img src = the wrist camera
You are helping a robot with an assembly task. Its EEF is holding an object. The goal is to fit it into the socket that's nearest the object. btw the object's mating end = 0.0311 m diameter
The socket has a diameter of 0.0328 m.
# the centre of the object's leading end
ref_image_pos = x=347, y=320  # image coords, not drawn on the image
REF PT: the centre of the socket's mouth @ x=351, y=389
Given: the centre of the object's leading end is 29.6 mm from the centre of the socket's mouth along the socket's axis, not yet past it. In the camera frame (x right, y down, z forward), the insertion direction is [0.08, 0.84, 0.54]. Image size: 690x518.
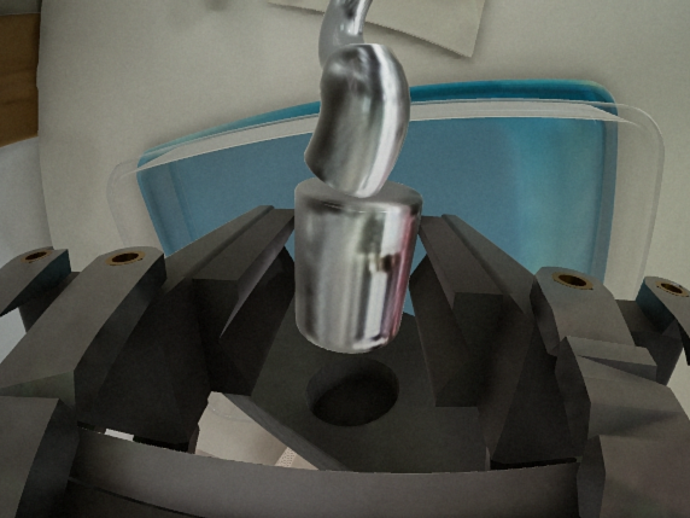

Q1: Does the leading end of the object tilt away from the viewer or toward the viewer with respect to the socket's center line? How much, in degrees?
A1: 0 degrees
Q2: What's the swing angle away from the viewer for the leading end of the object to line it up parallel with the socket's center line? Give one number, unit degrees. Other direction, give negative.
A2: 0
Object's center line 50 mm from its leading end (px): x=364, y=150
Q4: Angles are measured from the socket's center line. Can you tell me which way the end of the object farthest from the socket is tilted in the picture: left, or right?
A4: Right
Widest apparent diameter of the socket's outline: 95 px
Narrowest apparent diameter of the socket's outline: 68 px
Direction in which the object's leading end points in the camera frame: [-0.11, 0.86, 0.50]
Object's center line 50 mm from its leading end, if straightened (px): x=323, y=152
